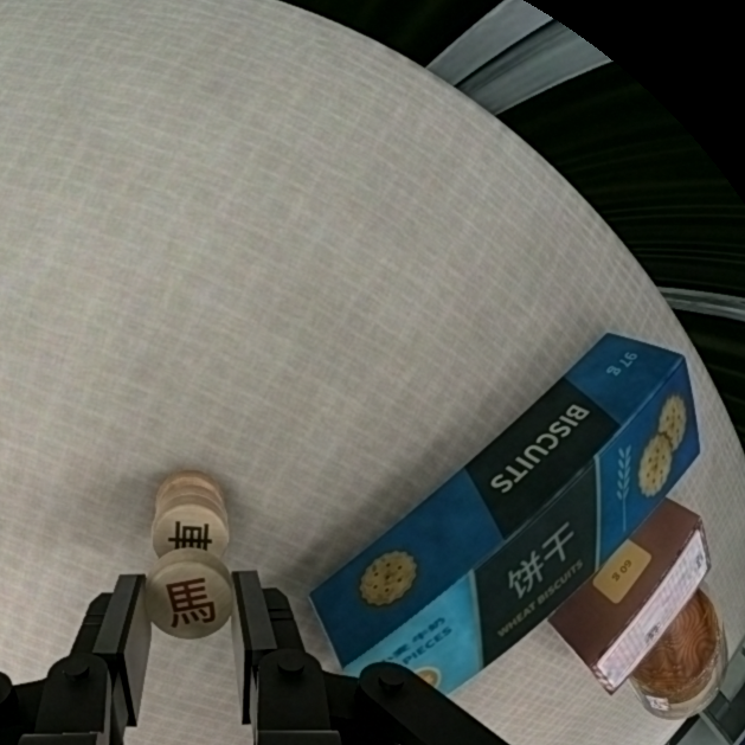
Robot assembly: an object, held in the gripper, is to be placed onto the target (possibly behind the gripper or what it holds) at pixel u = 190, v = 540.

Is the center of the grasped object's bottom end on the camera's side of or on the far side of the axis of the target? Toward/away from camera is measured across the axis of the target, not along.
far side
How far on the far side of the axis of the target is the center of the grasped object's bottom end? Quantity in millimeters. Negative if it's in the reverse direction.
6
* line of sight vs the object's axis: 29 degrees
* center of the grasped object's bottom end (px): (189,585)
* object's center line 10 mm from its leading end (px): (189,603)
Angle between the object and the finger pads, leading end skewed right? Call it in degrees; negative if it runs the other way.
0
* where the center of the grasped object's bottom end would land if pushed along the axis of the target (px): (190,556)
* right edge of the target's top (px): (228,541)
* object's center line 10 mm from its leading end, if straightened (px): (189,604)
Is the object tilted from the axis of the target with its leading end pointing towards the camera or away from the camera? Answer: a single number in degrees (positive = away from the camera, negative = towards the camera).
2
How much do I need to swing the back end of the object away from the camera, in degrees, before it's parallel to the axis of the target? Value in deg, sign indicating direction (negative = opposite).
2
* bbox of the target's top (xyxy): [151, 504, 228, 573]
